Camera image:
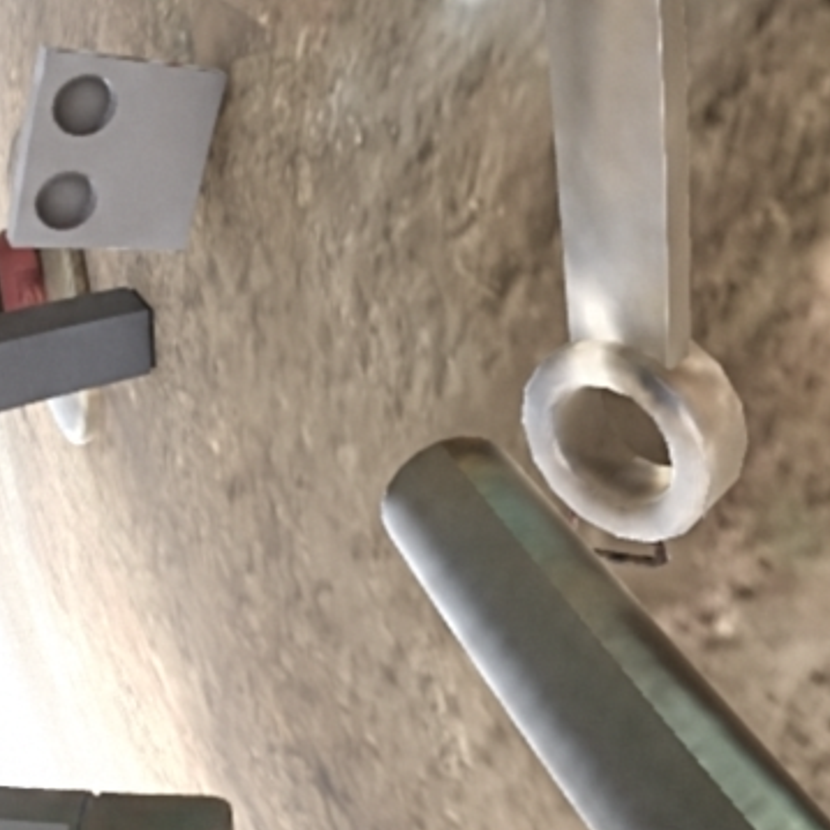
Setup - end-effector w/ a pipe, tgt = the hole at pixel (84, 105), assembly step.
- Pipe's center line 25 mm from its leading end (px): [511, 574]
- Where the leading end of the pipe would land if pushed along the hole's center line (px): [76, 144]
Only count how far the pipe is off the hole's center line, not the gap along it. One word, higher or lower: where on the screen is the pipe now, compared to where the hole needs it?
lower
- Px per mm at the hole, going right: 2.4
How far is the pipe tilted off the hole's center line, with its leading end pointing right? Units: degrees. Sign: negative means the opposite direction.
10.2
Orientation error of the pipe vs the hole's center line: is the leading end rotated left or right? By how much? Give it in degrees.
10.2 degrees right
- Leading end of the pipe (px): [447, 491]
